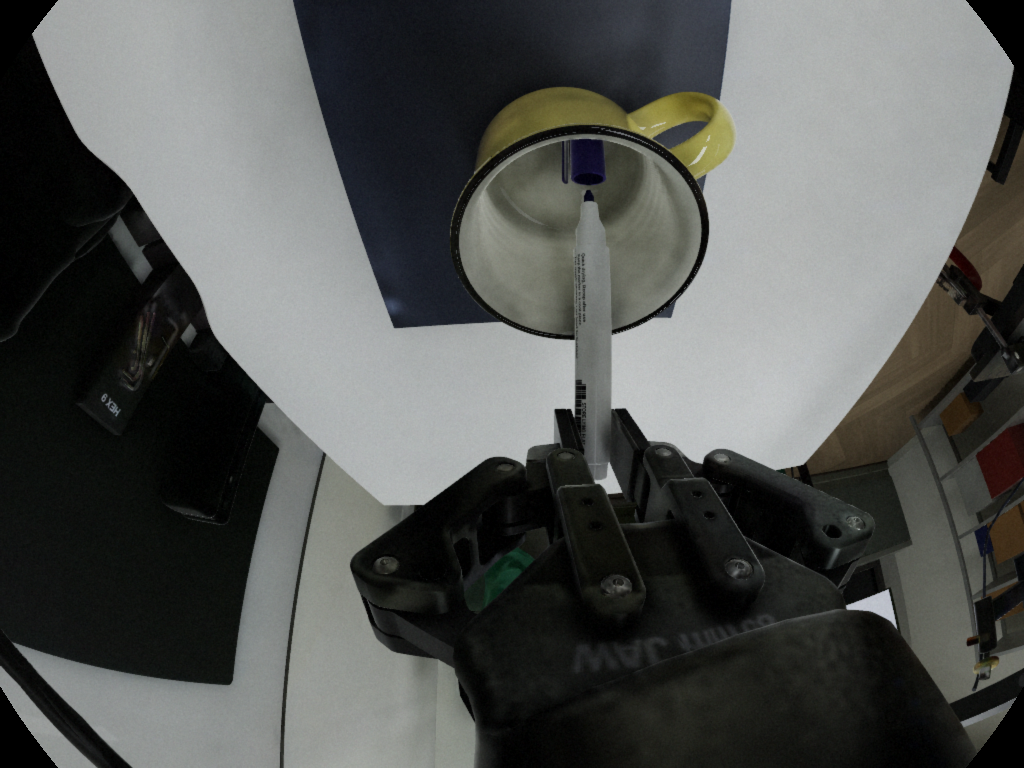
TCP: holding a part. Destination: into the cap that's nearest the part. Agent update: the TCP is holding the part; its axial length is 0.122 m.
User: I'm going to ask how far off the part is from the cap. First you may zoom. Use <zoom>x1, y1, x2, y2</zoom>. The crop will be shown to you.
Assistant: <zoom>530, 170, 650, 290</zoom>
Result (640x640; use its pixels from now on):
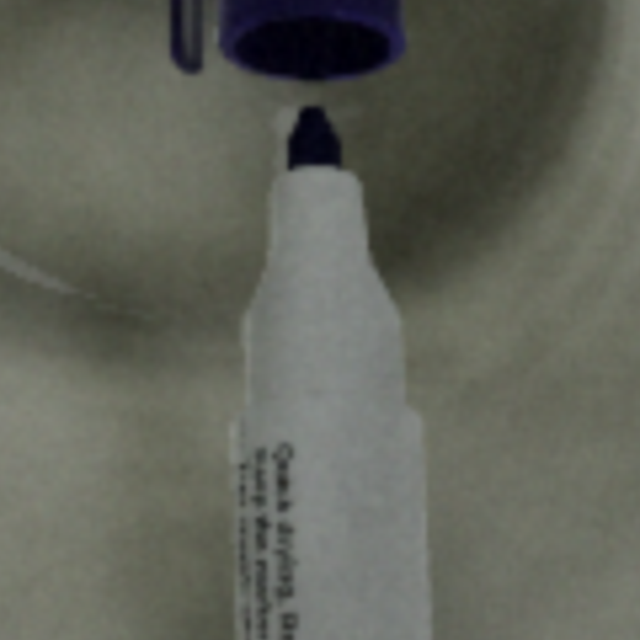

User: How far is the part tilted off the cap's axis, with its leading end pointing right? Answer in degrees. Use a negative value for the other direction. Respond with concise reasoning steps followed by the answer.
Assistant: Leading end at (311, 106)
30 mm back along its center line: (327, 442)
If it were straight, that would be at (320, 454)
The difference has a component of 7.1 px right
At about 12.7 px/mm, that's 7.1 / 12.7 = 0.6 mm
Its back end leans asin(0.6 / 30) = 1° that way, so its leading end points left
Final answer: -1

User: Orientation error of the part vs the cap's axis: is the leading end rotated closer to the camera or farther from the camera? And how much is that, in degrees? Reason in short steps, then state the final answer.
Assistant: Leading end at (311, 106)
30 mm back along its center line: (327, 442)
If it were straight, that would be at (320, 454)
The difference has a component of 9.5 px closer to the camera
At about 2.84 px/mm, that's 9.5 / 2.84 = 3.3 mm
Its back end leans asin(3.3 / 30) = 6° that way, so its leading end points farther from the camera
Final answer: farther, 6°
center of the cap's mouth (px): (312, 48)
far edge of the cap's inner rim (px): (313, 78)
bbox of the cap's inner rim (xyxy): [233, 17, 392, 78]
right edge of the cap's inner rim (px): (392, 48)
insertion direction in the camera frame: [0.01, -1.00, -0.09]
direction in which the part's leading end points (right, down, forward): [0.01, -1.00, 0.02]
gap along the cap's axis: 6.1 mm
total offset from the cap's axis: 1.9 mm
